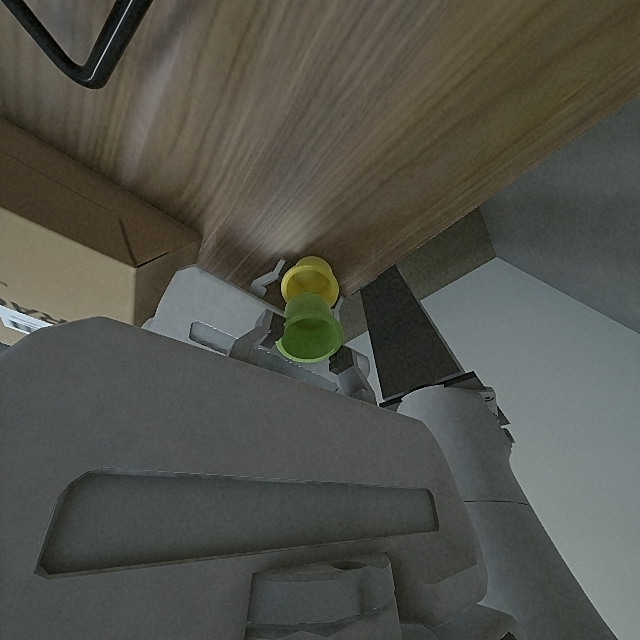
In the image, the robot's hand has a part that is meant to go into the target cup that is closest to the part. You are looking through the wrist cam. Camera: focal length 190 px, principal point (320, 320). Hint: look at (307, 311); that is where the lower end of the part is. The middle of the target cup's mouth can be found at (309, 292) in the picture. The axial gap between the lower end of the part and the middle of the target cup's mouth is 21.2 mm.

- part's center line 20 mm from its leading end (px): (308, 325)
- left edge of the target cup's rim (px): (286, 287)
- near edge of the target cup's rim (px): (313, 270)
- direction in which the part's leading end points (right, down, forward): [-0.10, -0.61, 0.78]
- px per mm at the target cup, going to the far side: 0.9
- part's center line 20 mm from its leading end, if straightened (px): (304, 326)
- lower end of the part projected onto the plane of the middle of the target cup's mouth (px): (309, 298)
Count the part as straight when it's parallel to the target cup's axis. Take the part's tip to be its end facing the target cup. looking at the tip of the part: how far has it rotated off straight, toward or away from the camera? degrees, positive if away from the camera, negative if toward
+3°
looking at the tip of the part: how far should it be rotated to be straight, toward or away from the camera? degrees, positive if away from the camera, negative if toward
-3°
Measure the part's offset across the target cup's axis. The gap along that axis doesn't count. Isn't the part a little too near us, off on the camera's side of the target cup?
No
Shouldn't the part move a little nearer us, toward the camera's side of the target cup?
Yes
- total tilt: 9 degrees
